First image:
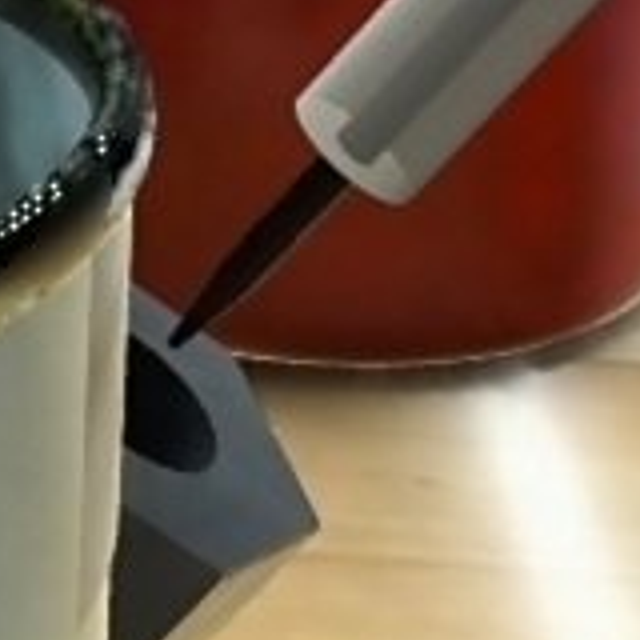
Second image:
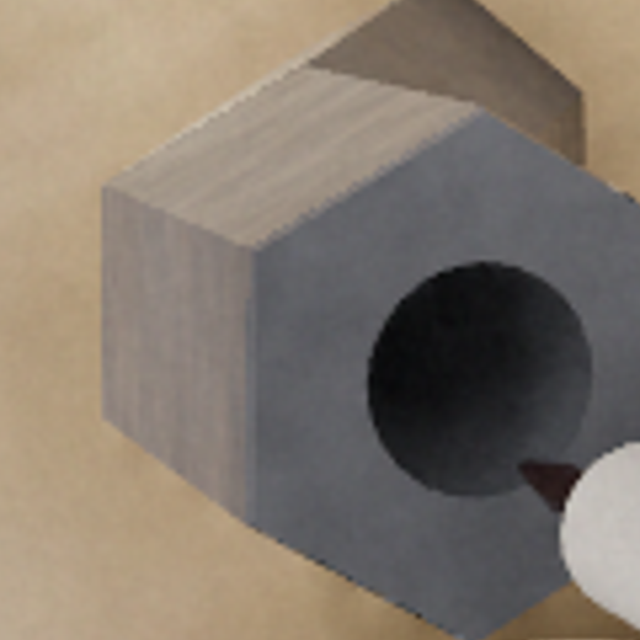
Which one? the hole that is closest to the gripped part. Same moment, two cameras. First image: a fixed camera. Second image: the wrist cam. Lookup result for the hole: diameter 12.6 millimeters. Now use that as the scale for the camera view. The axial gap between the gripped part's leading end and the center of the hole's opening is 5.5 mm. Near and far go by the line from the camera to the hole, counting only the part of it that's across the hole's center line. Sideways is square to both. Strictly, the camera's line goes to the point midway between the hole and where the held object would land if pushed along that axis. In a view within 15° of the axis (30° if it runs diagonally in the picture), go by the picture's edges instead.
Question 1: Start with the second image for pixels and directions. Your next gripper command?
Move the gripped part 3 mm toward the top of the picture and 2 mm nearer to the camera. Then slide it straight in.
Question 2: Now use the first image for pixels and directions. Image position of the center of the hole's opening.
[133, 392]
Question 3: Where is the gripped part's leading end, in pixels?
[171, 345]
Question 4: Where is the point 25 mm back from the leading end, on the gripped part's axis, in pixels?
[462, 33]
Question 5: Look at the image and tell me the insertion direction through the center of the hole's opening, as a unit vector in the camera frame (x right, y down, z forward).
[-0.63, 0.67, 0.39]
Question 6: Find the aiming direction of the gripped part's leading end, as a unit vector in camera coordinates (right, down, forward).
[-0.64, 0.66, 0.39]
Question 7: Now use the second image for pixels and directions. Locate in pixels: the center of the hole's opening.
[481, 380]
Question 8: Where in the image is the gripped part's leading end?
[525, 467]
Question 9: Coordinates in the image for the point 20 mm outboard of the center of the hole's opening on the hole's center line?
[621, 445]
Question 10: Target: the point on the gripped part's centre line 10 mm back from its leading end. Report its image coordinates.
[596, 504]
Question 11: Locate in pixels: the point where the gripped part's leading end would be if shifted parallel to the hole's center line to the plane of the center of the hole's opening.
[490, 449]
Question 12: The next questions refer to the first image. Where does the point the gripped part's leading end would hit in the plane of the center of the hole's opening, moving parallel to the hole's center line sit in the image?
[112, 409]
